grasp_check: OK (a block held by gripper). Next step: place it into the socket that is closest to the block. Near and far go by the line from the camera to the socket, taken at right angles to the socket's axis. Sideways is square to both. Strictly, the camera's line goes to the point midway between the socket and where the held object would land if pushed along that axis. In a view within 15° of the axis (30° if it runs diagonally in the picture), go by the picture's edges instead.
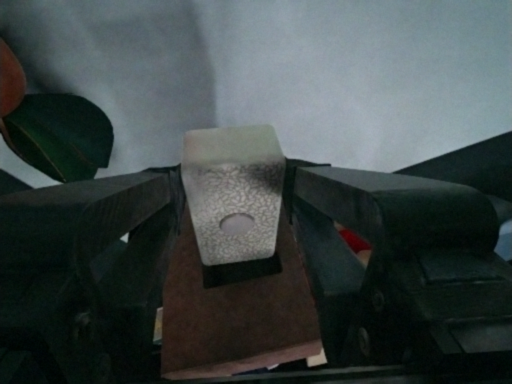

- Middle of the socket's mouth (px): [240, 257]
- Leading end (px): [236, 244]
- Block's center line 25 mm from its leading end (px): [234, 218]
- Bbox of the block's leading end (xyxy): [203, 224, 272, 267]
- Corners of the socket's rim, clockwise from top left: [200, 244], [272, 228], [283, 272], [203, 289]
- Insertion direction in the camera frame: [0.12, 0.60, 0.79]
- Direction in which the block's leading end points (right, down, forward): [0.00, 0.67, 0.74]
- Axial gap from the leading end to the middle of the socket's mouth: 5.6 mm
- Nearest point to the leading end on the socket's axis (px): [238, 253]
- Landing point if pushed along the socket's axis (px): [238, 248]
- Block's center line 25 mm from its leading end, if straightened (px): [228, 221]
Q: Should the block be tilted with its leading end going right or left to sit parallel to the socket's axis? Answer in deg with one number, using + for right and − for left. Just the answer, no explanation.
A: 8
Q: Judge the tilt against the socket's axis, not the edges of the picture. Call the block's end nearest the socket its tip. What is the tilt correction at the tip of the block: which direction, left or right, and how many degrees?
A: Right, 8°
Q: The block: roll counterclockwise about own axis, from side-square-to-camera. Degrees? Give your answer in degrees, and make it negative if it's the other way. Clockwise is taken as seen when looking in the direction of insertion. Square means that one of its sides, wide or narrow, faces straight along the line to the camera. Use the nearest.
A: 1
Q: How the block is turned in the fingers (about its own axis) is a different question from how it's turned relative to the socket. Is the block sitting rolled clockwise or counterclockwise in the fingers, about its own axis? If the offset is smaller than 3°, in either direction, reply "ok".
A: Counterclockwise
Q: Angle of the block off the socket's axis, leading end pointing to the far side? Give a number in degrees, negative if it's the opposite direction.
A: -2
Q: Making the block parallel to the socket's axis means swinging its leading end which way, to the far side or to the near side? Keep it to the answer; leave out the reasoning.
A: Far side
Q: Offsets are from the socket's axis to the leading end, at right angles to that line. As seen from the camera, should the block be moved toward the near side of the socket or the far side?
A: near
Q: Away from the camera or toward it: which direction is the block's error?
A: Away from the camera.
